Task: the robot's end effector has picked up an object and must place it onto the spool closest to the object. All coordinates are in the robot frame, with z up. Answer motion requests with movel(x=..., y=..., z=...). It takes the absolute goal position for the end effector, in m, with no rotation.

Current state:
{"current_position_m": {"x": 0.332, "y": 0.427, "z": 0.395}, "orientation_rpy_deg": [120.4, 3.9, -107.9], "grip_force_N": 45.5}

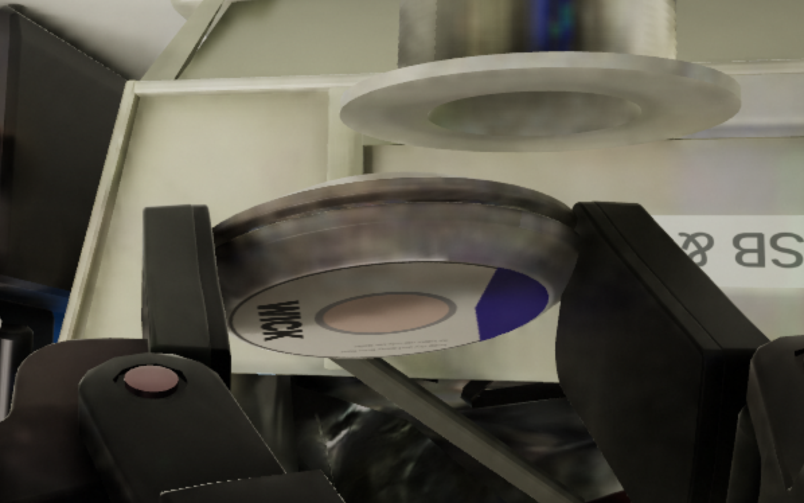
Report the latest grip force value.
45.5 N
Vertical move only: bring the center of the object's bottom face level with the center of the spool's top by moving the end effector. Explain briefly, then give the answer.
Now at {"x": 0.332, "y": 0.427, "z": 0.395}
Move by {"x": 0.000, "y": 0.000, "z": -0.012}
x: 0.332 + 0.000 = 0.332
y: 0.427 + 0.000 = 0.427
z: 0.395 - 0.012 = 0.383
So: movel(x=0.332, y=0.427, z=0.383)
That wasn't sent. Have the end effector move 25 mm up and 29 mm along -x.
movel(x=0.303, y=0.427, z=0.420)
